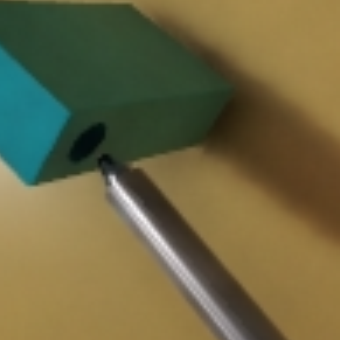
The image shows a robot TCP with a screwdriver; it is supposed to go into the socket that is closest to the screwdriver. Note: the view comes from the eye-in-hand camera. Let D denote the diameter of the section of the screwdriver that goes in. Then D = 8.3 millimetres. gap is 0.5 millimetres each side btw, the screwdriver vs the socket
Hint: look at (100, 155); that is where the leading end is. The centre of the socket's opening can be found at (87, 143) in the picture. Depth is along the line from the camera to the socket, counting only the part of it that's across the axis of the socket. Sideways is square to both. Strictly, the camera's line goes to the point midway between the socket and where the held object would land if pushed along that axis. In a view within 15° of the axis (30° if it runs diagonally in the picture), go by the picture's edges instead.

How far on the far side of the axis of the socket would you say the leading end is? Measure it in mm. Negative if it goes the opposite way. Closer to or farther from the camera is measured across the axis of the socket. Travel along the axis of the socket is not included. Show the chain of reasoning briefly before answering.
Leading end at (100, 155), socket at (87, 143)
Gap along the axis ≈ 3.4 mm
Pushed straight in, it lands at (88, 143)
Its miss has a component of 0.9 px farther from the camera
Scale that way ≈ 2.3 px/mm
Offset = 0.9 / 2.3 = 0.4 mm
Final answer: 0.4
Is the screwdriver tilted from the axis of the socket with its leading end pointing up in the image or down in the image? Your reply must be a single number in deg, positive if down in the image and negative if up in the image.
-6
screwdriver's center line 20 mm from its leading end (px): (170, 240)
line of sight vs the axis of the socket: 66 degrees
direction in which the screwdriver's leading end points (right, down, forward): [-0.58, -0.61, 0.54]
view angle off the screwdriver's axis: 64 degrees
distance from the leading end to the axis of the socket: 0.4 mm
